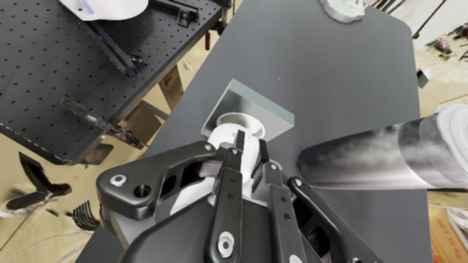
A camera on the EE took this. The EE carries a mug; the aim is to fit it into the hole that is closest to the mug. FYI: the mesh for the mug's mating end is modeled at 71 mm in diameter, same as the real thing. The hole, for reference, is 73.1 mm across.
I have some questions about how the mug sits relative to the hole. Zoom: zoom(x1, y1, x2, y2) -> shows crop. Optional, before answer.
zoom(190, 70, 300, 180)
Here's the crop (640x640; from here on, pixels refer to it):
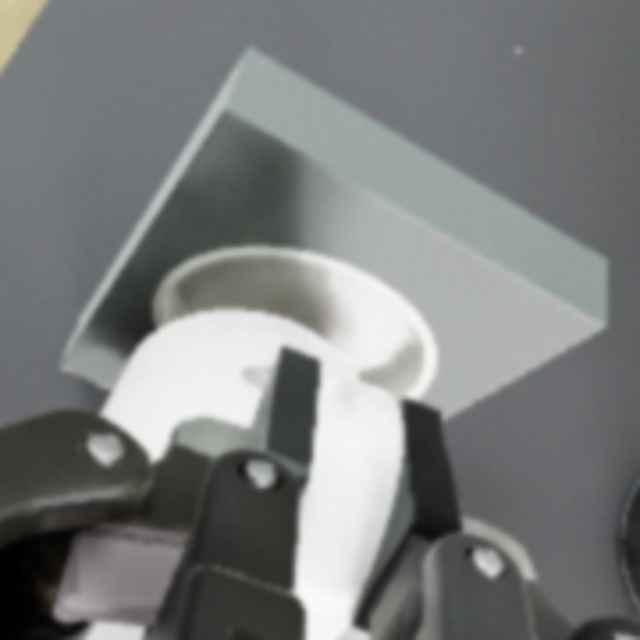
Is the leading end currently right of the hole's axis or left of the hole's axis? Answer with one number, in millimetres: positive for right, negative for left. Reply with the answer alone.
-7.6
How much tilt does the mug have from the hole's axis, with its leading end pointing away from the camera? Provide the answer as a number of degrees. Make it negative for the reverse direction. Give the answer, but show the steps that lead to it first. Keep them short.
Leading end at (245, 406)
10 mm back along its center line: (240, 431)
If it were straight, that would be at (237, 437)
The difference has a component of 5.1 px toward the camera
At about 1.71 px/mm, that's 5.1 / 1.71 = 3.0 mm
Its back end leans asin(3.0 / 10) = 17° that way, so its leading end points away from the camera
Final answer: 17
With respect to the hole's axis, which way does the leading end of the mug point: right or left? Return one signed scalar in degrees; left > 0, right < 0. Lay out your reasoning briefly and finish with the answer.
Leading end at (245, 406)
10 mm back along its center line: (240, 431)
If it were straight, that would be at (237, 437)
The difference has a component of 1.3 px right
At about 3.66 px/mm, that's 1.3 / 3.66 = 0.4 mm
Its back end leans asin(0.4 / 10) = 2° that way, so its leading end points left
Final answer: 2
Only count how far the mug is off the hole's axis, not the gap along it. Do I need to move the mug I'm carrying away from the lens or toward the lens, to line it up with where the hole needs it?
I need to move it toward the lens.
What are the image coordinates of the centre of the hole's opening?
(291, 345)
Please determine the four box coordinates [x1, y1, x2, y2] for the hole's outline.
[164, 255, 424, 416]
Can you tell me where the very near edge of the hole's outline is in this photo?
(316, 263)
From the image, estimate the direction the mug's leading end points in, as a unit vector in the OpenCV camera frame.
[0.15, -0.62, 0.77]
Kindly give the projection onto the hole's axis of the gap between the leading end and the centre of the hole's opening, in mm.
14.7
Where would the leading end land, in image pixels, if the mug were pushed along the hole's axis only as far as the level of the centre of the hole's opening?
(257, 364)
